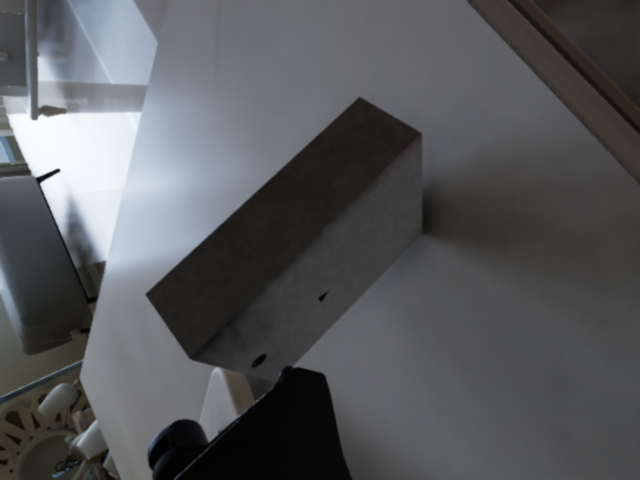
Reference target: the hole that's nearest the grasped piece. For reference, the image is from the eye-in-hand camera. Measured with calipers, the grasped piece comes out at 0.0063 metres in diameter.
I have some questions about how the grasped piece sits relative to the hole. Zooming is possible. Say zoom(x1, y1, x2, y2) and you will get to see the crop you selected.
zoom(210, 320, 310, 420)
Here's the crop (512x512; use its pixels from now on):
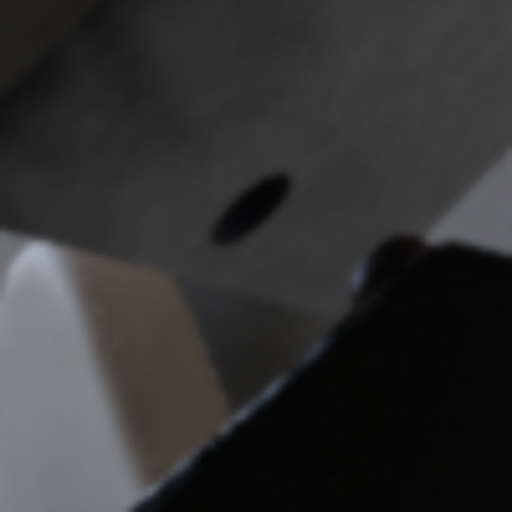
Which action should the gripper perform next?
Swing the grasped piece's tail end 8° toward the viewer, pivoting on its leading end. Shift the grasped piece 4.5 mm to the left and 2.4 mm away from the viewer. Then slide it straight in.
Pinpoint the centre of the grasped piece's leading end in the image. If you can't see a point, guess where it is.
(374, 256)
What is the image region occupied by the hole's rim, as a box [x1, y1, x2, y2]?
[211, 174, 290, 246]
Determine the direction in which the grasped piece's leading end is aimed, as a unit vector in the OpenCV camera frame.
[-0.68, -0.64, 0.34]
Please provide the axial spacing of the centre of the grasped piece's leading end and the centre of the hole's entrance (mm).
9.5
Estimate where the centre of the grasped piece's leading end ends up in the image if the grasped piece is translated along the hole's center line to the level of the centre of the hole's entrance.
(292, 157)
